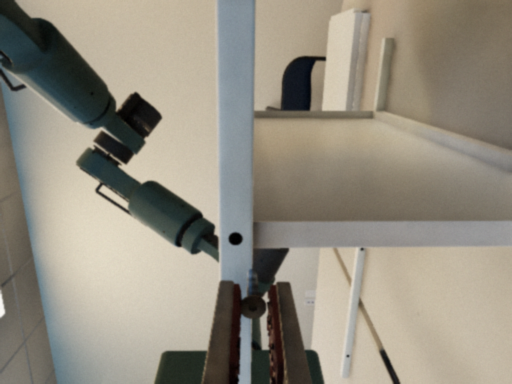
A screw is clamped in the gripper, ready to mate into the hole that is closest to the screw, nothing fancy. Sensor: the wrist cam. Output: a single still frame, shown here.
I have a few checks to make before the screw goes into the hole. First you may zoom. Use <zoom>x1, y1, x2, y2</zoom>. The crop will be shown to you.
<zoom>190, 170, 330, 310</zoom>
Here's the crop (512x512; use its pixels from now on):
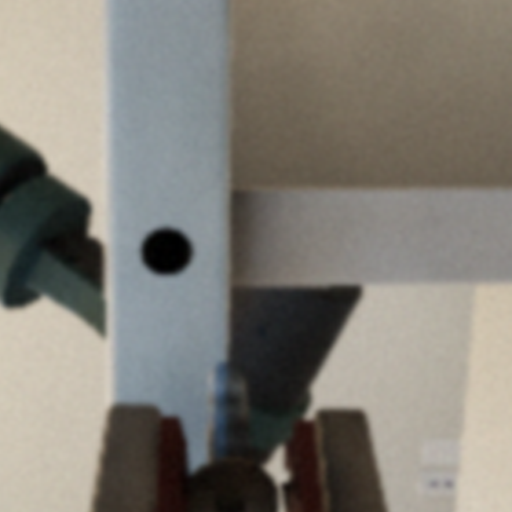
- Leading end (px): [228, 376]
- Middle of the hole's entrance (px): [166, 251]
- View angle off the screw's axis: 30 degrees
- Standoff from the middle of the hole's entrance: 8 mm
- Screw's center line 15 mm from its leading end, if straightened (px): [230, 443]

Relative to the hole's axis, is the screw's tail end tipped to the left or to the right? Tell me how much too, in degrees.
1 degree left

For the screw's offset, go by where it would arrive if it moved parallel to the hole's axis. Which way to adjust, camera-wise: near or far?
Near.

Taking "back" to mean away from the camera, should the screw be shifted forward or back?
forward
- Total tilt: 2 degrees
